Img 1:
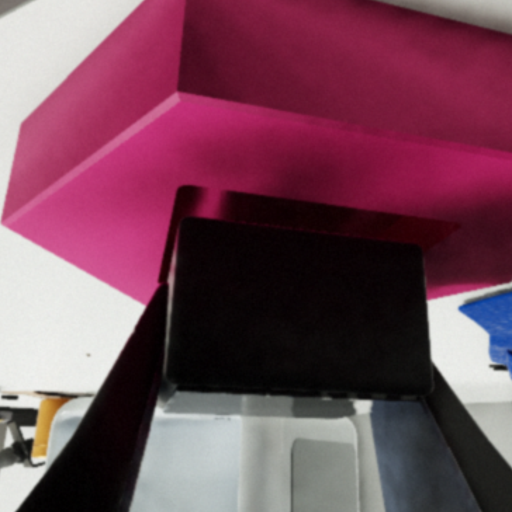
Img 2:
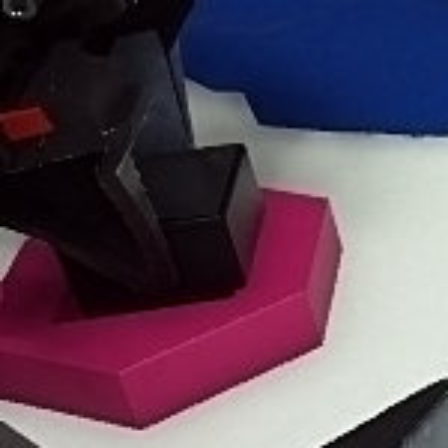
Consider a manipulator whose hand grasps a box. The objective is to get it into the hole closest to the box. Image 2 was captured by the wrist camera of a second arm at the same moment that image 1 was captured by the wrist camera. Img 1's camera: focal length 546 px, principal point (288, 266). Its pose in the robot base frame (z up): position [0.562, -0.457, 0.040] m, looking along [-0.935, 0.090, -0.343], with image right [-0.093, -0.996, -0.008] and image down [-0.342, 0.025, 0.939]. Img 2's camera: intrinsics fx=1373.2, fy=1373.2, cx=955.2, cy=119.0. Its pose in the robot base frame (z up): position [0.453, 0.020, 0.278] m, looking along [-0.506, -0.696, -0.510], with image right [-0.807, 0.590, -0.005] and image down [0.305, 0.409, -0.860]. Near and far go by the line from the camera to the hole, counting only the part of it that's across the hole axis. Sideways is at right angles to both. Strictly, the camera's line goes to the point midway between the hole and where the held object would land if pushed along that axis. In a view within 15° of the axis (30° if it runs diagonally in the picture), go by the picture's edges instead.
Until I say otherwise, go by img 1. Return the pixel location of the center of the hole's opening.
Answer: (288, 258)
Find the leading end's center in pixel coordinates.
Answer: (277, 269)
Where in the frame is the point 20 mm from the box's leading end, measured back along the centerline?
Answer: (276, 356)
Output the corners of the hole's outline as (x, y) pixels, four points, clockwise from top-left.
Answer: (178, 183), (466, 223), (352, 302), (156, 284)
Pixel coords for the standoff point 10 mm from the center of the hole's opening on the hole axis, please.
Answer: (288, 302)
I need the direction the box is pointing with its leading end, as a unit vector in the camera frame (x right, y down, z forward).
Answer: [0.01, -0.94, 0.34]
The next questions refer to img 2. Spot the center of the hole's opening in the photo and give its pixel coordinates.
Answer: (160, 264)
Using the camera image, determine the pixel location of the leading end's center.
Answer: (178, 261)
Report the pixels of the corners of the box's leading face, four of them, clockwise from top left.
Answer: (114, 233), (267, 211), (247, 291), (80, 316)
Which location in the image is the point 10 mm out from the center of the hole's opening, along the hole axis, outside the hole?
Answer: (152, 240)
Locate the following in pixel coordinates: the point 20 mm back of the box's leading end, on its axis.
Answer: (161, 213)
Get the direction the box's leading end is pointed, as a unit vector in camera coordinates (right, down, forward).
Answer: [0.00, 0.86, 0.51]
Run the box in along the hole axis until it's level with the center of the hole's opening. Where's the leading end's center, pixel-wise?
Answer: (179, 262)
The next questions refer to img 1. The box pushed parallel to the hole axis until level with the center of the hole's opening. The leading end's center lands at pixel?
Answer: (278, 267)
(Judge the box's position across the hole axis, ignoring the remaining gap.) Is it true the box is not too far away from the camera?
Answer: No
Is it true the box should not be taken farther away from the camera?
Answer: Yes
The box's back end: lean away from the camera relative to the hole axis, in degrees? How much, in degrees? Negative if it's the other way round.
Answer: 0
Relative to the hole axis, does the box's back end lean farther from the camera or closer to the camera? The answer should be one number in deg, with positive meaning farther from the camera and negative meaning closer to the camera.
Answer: 0
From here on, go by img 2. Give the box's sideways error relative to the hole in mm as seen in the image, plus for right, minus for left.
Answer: +5.3 mm
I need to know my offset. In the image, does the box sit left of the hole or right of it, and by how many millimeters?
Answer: Right of it, 5.3 mm
